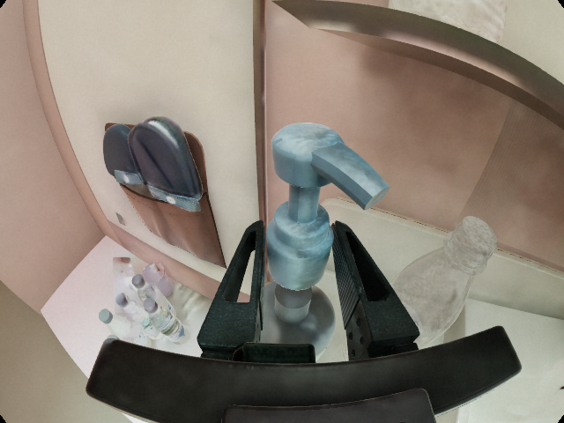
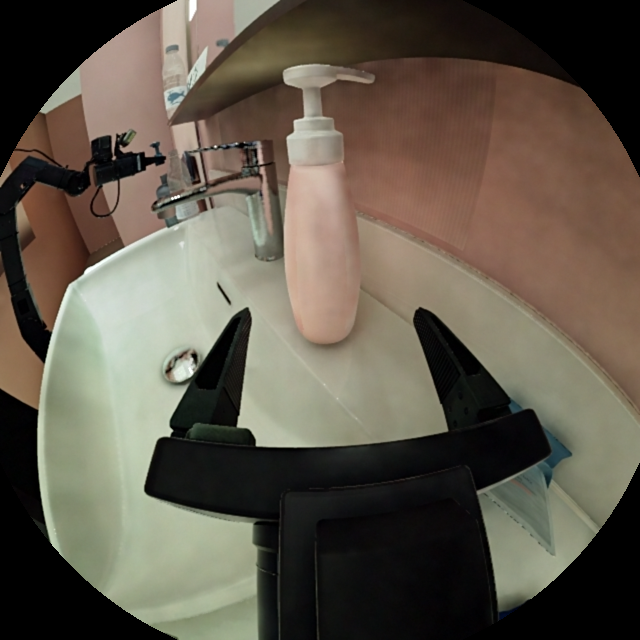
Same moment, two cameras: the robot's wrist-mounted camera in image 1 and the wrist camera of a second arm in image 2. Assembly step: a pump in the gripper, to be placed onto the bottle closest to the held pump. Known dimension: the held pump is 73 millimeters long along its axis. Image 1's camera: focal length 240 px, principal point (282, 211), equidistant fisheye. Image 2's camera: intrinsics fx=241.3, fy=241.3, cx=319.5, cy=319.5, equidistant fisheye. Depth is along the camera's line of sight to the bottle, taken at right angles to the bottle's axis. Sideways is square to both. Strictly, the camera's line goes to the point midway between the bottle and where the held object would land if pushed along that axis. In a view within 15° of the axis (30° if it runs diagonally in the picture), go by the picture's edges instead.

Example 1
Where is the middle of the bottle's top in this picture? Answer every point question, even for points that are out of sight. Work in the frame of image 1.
(293, 291)
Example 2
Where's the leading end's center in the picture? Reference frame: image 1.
(296, 265)
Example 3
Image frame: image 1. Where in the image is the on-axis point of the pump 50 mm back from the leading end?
(304, 187)
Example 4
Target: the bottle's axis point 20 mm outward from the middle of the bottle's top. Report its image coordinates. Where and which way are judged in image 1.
(295, 275)
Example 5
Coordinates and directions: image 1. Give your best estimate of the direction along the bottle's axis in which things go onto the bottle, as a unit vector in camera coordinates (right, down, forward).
[-0.02, 0.73, 0.68]
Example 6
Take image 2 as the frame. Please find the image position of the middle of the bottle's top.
(163, 174)
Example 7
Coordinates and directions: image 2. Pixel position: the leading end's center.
(160, 164)
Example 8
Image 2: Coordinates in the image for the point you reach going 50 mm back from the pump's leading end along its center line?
(156, 149)
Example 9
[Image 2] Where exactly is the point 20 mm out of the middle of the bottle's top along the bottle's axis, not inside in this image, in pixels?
(161, 168)
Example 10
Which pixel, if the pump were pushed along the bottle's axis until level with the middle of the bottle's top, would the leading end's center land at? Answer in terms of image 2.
(162, 174)
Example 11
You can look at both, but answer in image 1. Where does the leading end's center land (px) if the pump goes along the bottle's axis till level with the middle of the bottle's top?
(293, 294)
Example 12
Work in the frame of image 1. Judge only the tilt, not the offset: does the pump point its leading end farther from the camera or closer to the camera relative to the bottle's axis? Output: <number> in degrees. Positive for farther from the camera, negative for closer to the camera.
0
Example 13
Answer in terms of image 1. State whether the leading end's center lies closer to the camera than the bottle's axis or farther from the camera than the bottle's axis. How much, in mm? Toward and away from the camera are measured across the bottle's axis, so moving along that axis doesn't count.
closer, 1.8 mm
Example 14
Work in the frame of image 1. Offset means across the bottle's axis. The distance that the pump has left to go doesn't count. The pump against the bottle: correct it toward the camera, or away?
away
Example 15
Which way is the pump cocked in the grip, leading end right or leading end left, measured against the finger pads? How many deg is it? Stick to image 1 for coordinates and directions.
0°
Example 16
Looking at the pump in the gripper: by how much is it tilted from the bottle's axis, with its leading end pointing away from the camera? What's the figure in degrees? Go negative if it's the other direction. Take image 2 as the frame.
0
